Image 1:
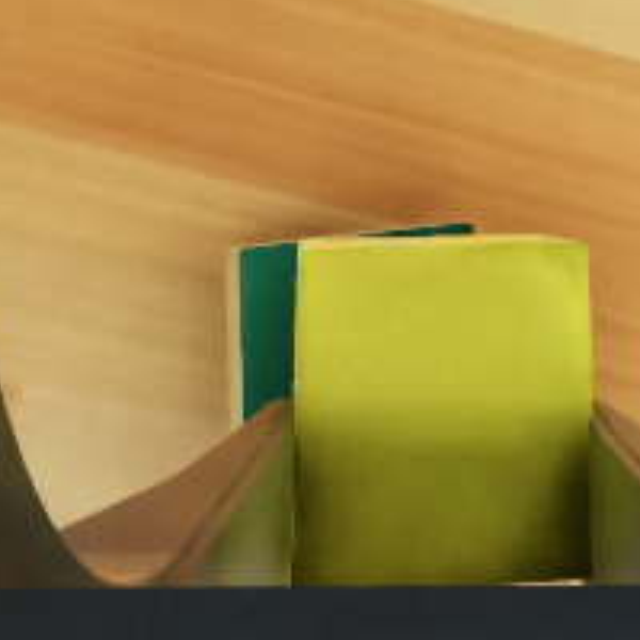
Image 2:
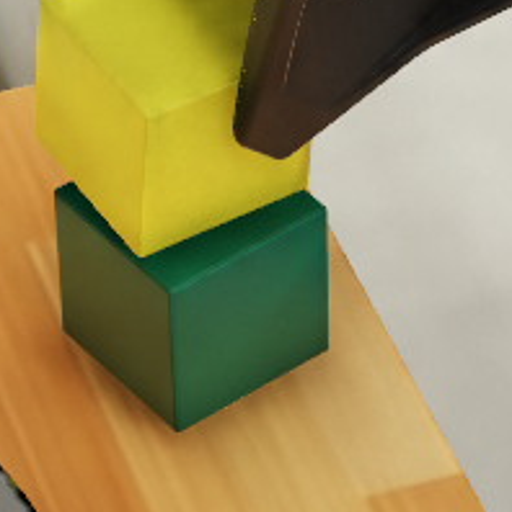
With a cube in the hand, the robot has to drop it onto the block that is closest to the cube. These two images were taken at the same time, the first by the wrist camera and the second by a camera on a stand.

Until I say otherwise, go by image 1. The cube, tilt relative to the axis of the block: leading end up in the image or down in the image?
Up
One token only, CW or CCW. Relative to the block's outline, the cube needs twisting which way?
CCW
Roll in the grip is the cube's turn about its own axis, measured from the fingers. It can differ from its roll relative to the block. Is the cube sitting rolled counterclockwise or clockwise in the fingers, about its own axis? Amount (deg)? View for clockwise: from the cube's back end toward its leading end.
1° counterclockwise
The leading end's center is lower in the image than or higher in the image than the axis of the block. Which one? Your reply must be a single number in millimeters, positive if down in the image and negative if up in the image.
0.5
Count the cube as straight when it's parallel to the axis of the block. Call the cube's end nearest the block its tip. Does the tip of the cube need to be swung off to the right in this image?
No.
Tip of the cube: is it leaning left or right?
Right.
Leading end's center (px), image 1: [420, 374]
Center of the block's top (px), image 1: [366, 368]
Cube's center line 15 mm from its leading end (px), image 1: [433, 392]
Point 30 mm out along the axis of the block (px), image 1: [409, 394]
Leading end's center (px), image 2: [170, 162]
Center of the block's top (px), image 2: [189, 197]
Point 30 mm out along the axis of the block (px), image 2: [184, 40]
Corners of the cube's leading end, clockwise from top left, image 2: [32, 137], [200, 68], [310, 188], [139, 261]
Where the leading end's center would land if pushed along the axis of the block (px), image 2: [171, 172]
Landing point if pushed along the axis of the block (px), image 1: [417, 372]
